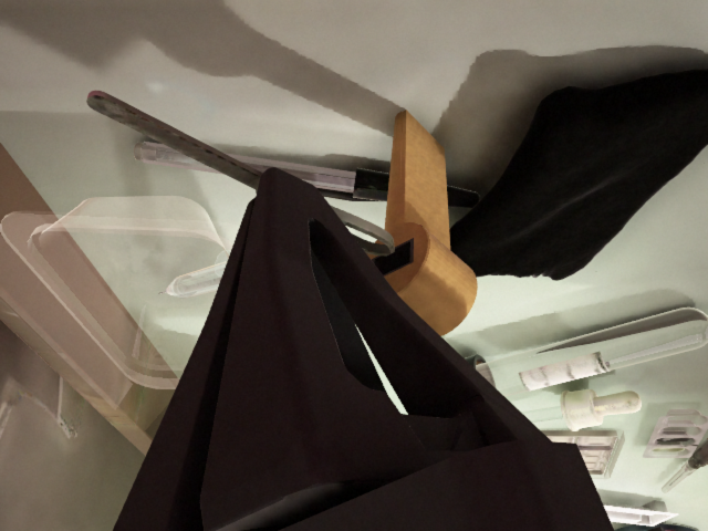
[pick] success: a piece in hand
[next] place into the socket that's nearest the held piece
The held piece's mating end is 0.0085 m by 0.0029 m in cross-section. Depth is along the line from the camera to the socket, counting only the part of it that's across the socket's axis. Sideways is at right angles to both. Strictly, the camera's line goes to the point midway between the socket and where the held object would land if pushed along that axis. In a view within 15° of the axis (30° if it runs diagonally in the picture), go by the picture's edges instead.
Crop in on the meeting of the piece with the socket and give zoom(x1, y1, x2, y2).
zoom(340, 180, 460, 300)
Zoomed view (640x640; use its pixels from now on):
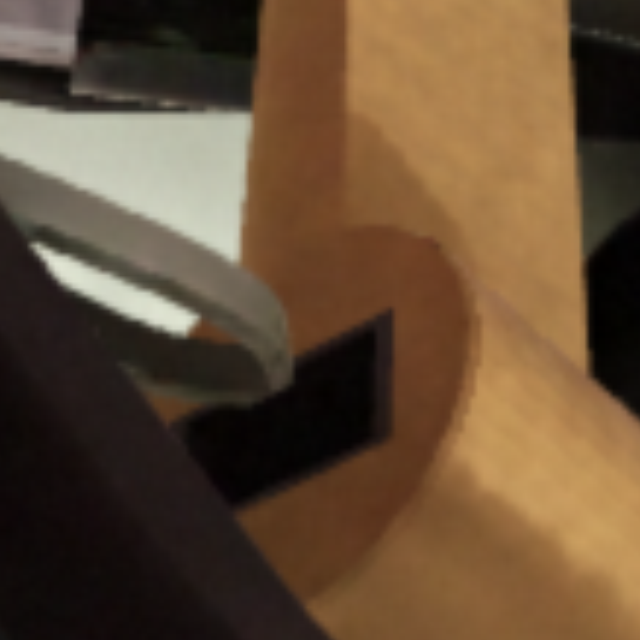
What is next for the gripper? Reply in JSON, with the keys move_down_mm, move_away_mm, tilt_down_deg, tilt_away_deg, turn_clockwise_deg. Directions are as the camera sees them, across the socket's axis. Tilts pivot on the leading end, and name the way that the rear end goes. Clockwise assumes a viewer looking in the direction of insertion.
{"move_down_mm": 2.2, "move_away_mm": 2.5, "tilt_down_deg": -9, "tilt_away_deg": 10, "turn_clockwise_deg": -2}
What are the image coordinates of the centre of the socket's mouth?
(275, 430)
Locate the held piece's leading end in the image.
(267, 369)
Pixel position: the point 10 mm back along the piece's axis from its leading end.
(134, 302)
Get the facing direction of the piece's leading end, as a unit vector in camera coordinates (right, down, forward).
[0.69, 0.31, 0.66]
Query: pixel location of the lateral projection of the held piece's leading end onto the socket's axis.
(219, 385)
